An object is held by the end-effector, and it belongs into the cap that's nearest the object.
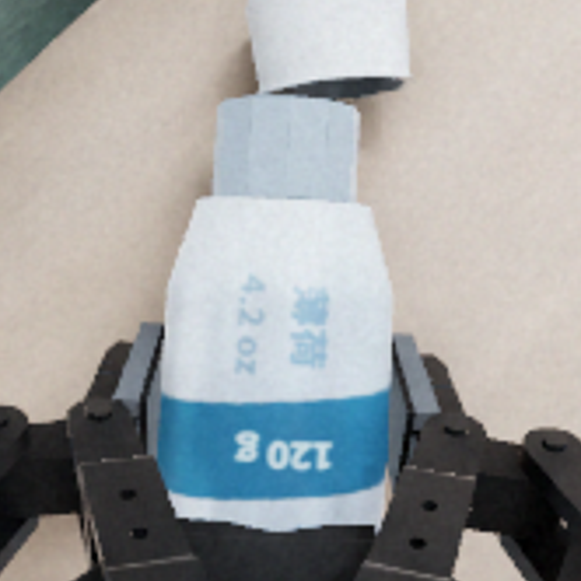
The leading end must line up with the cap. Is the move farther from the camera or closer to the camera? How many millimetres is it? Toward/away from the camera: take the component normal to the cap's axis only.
Hard to tell from this view: somewhere between 11 mm closer and 13 mm farther. I'd look again from closer, or from another side.
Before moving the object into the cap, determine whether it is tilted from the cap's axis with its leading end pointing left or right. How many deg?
right, 8°
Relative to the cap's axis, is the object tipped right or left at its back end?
left
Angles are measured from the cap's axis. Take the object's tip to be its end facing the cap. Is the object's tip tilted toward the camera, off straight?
No.
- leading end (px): x=288, y=109
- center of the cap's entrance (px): x=335, y=90
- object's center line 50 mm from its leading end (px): x=278, y=328
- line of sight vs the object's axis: 79°
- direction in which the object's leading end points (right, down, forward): [0.05, -0.98, 0.17]
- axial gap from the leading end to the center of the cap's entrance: 5 mm
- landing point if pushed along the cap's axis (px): x=286, y=89
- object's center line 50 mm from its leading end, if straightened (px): x=308, y=325
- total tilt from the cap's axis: 9°
